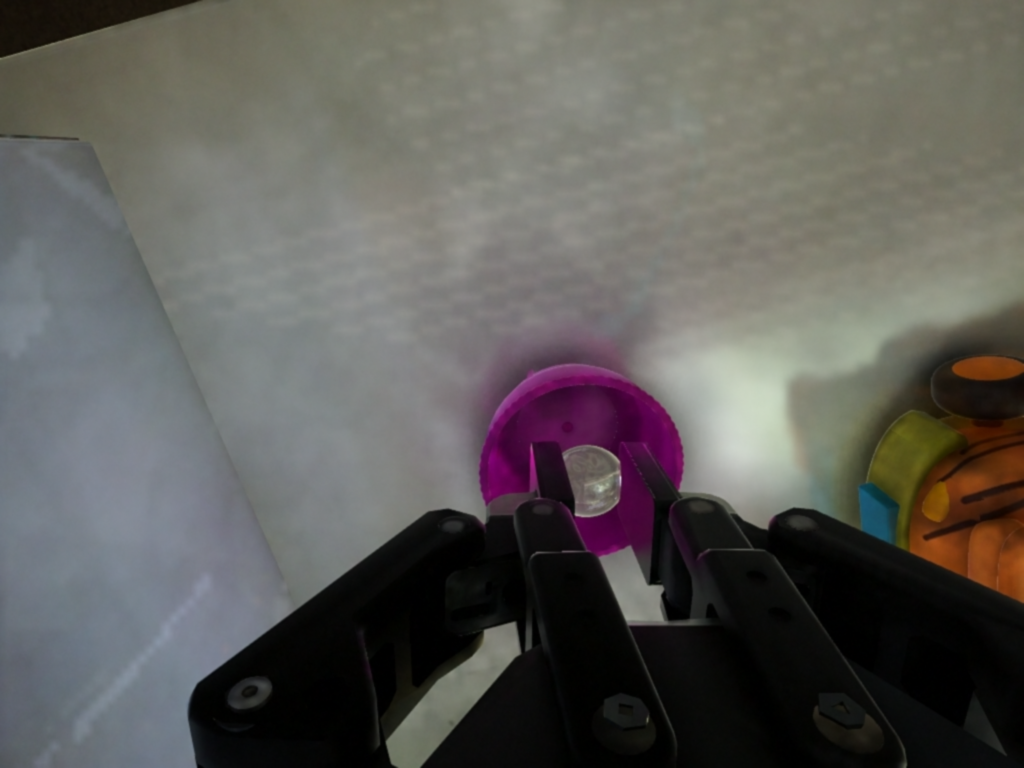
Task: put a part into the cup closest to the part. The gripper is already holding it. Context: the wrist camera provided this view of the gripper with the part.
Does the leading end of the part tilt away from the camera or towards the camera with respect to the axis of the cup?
Away
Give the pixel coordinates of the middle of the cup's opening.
(582, 473)
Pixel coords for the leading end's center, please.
(585, 477)
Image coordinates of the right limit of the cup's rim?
(674, 444)
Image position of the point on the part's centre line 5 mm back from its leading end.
(588, 485)
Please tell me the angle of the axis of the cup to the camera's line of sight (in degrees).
30
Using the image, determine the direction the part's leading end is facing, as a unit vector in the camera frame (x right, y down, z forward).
[-0.04, -0.28, 0.96]
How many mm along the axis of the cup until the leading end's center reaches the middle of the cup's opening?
3.0 mm
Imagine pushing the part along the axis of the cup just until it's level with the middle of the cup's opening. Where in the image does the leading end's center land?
(583, 472)
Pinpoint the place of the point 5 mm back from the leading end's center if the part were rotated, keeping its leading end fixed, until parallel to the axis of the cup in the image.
(588, 486)
